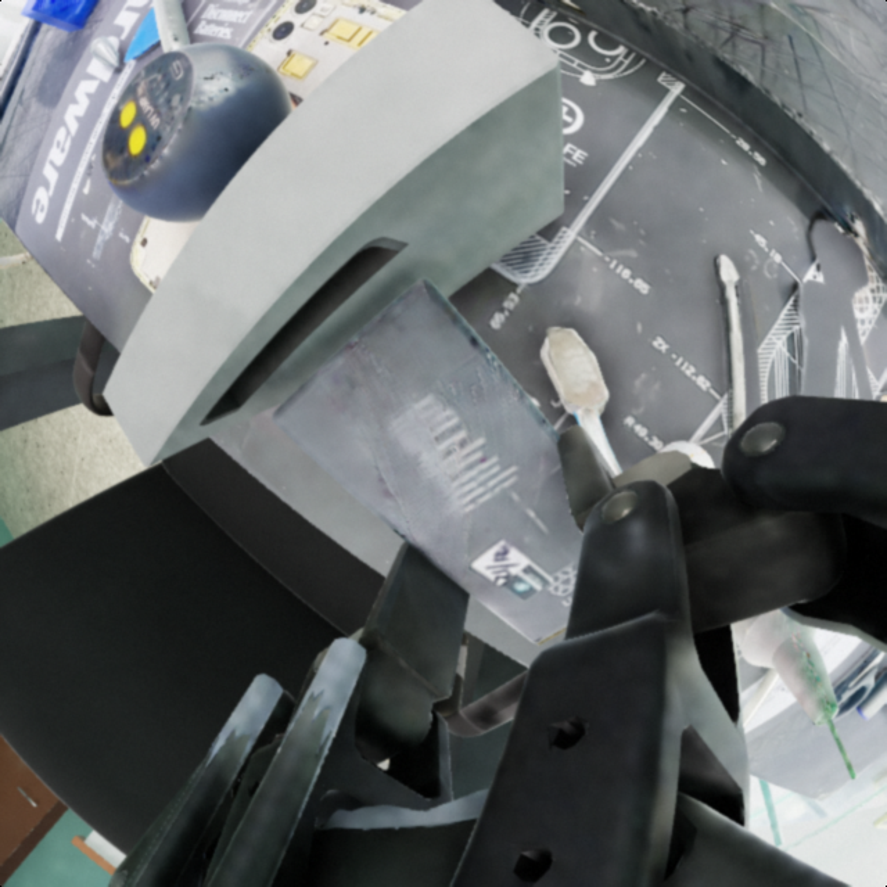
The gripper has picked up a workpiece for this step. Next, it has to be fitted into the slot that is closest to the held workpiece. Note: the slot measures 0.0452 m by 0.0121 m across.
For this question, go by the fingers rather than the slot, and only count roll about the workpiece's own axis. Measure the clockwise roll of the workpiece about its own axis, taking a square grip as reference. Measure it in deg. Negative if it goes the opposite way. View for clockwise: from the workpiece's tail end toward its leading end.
7
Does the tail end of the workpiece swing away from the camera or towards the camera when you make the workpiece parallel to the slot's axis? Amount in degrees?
towards, 12°
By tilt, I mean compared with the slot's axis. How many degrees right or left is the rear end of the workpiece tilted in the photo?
8° right.
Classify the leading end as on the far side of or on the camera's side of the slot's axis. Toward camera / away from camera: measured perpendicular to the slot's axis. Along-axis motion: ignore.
far side
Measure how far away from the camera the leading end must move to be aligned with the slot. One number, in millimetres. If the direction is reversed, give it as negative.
-12.3
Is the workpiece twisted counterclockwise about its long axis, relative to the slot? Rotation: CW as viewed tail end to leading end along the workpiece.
no
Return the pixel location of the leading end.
(340, 345)
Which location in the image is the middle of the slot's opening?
(287, 341)
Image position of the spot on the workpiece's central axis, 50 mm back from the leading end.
(499, 511)
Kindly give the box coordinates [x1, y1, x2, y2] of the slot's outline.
[199, 244, 399, 424]
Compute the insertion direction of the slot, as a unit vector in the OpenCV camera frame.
[-0.59, -0.80, -0.12]
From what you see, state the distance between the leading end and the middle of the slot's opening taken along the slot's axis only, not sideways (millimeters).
3.5 mm
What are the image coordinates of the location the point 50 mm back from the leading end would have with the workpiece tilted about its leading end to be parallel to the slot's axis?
(491, 547)
